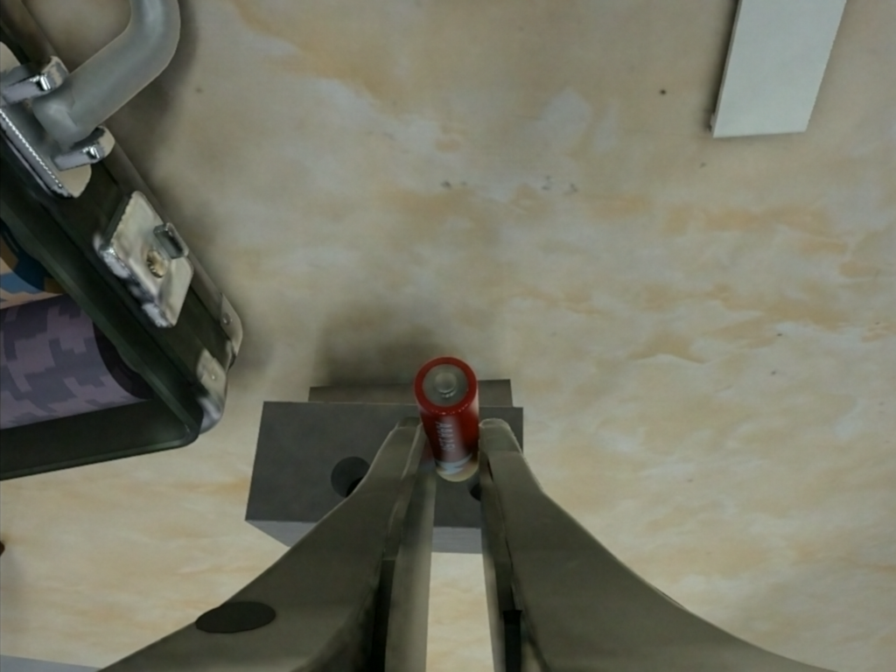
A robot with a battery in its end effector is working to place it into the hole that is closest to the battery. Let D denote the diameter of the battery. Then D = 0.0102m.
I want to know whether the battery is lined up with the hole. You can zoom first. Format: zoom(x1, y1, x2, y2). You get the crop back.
zoom(370, 350, 580, 560)
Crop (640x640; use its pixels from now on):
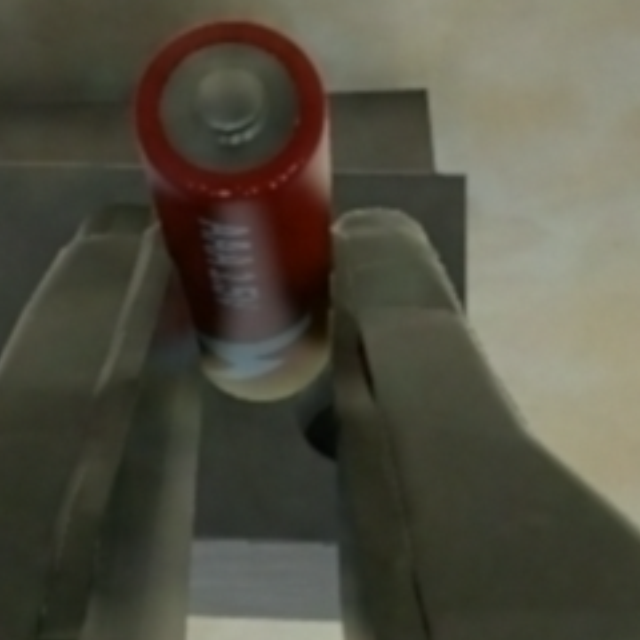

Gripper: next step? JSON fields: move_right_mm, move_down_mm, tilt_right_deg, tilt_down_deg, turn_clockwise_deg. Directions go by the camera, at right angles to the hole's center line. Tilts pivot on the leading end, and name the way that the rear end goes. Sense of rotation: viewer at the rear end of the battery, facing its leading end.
{"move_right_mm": 6.6, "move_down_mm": -4.5, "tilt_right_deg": 0, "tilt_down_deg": 0, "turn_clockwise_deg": 0}
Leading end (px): (262, 331)
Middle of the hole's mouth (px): (357, 400)
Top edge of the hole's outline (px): (356, 336)
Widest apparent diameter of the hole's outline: 132 px
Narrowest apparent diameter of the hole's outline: 129 px
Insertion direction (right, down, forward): [0.05, 0.42, 0.91]
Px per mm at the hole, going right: 11.5

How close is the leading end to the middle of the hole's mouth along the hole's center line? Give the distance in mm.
Can't tell exactly when looking along the axis: roughly 29 to 49 mm. A look from the side would help.
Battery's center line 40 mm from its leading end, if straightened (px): (229, 131)
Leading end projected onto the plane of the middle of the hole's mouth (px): (282, 452)
